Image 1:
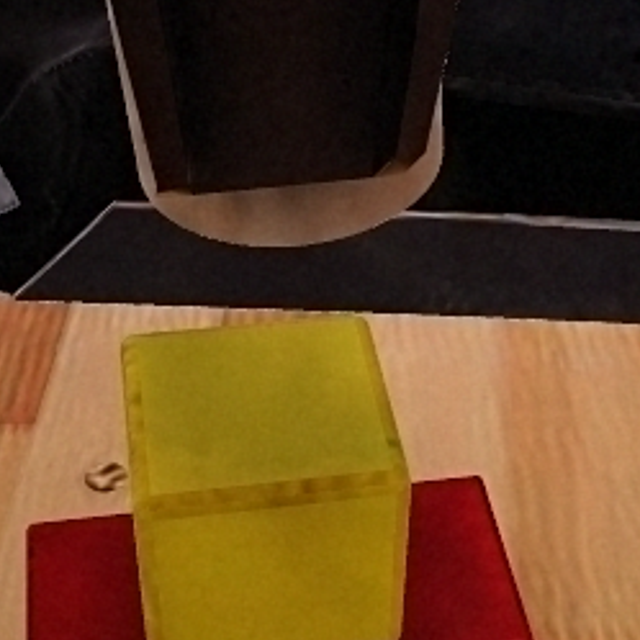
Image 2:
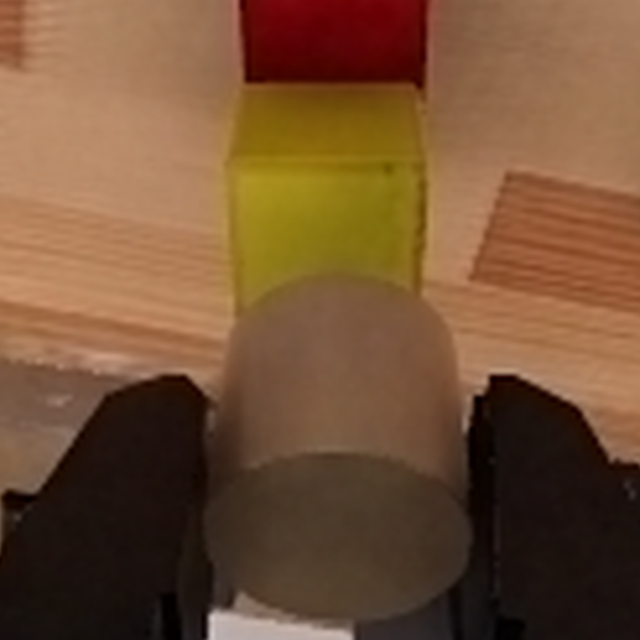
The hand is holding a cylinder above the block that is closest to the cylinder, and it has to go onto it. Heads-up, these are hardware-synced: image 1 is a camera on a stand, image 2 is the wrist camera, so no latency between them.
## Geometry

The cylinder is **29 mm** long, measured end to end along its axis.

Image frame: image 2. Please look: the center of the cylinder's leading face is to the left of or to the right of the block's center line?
right

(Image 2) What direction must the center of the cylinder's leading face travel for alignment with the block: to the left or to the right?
left

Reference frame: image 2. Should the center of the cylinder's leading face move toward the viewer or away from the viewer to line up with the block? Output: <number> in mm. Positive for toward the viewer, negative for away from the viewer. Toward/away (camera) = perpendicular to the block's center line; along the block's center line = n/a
-4

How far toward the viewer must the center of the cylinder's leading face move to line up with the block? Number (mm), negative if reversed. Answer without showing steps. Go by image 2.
-4

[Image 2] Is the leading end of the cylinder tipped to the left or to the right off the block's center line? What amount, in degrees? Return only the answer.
0 deg

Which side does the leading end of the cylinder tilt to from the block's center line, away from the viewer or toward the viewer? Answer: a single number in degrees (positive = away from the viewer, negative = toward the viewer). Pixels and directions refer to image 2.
-4

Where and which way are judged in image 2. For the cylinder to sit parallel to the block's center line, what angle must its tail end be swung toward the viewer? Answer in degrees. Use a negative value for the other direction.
4
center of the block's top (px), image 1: (259, 397)
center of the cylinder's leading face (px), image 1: (292, 160)
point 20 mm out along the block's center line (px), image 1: (252, 252)
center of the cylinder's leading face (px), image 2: (340, 364)
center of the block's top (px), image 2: (326, 254)
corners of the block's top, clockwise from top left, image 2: (222, 165), (427, 164), (418, 333), (236, 334)
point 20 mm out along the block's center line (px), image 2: (324, 333)
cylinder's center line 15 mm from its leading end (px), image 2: (338, 450)
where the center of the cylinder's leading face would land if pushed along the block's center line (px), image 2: (341, 230)
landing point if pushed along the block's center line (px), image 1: (297, 407)
